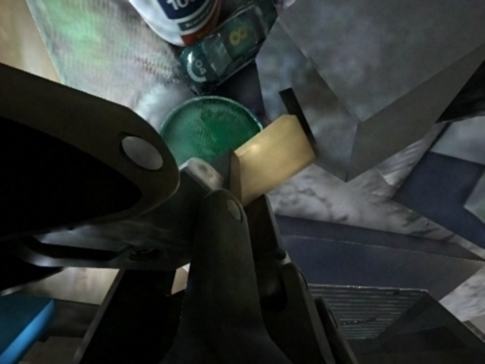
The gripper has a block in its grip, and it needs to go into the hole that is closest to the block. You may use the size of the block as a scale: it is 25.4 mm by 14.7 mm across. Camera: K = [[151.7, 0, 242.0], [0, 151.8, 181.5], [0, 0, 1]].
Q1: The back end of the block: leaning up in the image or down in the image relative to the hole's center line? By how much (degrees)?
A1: down, 1°
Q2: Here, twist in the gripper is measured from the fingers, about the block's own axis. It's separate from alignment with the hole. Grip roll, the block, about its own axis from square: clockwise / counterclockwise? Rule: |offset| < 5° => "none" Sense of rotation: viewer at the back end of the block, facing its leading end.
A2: none
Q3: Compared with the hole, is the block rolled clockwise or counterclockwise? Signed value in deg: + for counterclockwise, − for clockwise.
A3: -1
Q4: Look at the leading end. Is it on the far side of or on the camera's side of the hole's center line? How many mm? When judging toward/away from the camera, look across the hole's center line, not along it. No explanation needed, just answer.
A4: far side, 5 mm
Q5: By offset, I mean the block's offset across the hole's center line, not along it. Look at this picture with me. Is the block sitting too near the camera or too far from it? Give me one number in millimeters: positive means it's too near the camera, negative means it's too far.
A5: -5 mm
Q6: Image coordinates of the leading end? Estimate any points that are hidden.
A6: (300, 136)
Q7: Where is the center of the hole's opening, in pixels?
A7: (297, 117)
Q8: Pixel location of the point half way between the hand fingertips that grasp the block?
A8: (234, 185)
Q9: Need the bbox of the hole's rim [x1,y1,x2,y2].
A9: [278, 87, 317, 144]
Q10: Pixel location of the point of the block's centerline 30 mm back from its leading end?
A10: (252, 171)
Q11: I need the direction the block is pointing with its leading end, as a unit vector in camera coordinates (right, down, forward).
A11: [0.81, -0.56, -0.17]
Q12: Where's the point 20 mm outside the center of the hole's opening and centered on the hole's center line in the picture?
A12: (261, 143)
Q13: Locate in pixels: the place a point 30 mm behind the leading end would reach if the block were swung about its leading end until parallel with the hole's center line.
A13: (251, 170)
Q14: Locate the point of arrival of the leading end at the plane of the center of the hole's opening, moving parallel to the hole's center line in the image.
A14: (304, 134)
